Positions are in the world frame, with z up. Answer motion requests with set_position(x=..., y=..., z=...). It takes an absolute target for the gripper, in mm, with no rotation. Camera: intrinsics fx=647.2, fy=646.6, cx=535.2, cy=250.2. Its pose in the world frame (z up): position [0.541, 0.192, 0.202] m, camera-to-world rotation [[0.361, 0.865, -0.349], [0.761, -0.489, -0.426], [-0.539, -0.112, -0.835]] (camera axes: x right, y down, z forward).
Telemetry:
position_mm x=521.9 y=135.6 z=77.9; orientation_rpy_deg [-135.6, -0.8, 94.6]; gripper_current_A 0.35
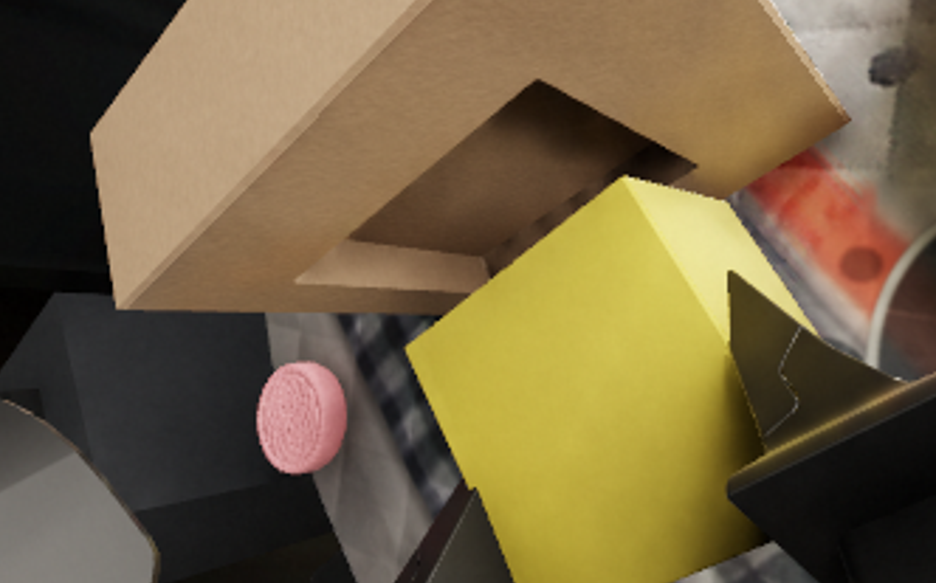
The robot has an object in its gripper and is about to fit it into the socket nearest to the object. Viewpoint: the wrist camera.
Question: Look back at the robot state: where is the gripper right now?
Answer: x=521.9 y=135.6 z=77.9
